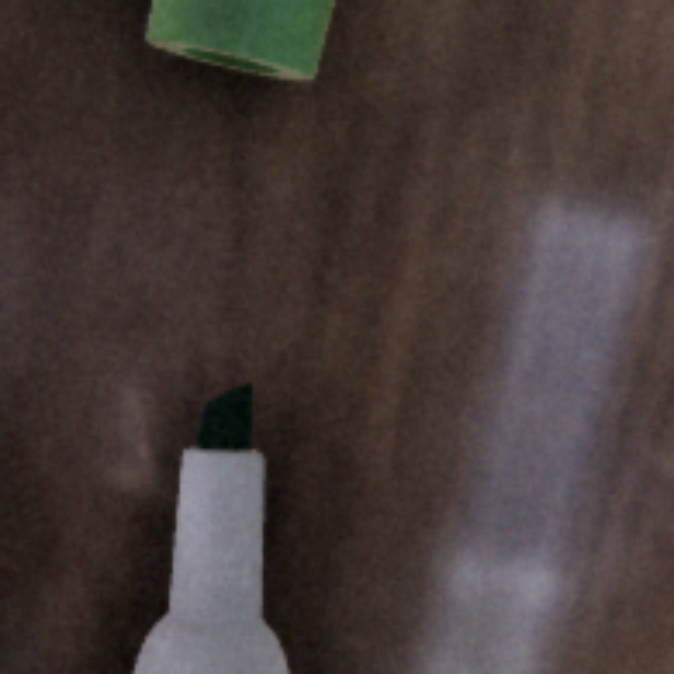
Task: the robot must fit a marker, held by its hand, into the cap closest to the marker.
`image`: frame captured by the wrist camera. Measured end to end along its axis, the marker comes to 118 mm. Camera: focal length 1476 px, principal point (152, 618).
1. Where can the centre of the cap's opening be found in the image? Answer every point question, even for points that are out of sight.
(229, 60)
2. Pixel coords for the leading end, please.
(236, 382)
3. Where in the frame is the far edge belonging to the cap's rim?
(230, 65)
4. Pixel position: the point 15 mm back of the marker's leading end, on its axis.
(227, 536)
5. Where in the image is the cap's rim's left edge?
(178, 48)
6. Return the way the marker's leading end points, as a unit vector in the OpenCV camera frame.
[0.05, -0.99, -0.15]
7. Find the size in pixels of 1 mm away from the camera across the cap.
1.0
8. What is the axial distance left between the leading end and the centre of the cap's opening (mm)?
28.4
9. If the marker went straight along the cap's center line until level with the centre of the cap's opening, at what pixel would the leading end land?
(306, 79)
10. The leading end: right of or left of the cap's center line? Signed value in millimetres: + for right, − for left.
+7.2
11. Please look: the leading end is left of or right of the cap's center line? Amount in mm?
7.2 mm right
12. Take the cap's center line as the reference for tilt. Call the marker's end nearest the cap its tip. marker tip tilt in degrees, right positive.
-9.9
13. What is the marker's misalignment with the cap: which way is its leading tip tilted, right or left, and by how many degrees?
Left, 9.9 degrees
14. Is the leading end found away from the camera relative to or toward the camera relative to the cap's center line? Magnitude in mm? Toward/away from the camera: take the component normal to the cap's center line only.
Can't tell exactly from this view: probably between 2.0 mm toward and 13.0 mm away. I'd look again from closer, or from another side.
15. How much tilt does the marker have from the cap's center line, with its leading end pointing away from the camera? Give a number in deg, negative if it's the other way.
+7.4
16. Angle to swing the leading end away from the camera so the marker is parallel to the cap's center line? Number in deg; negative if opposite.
-7.4
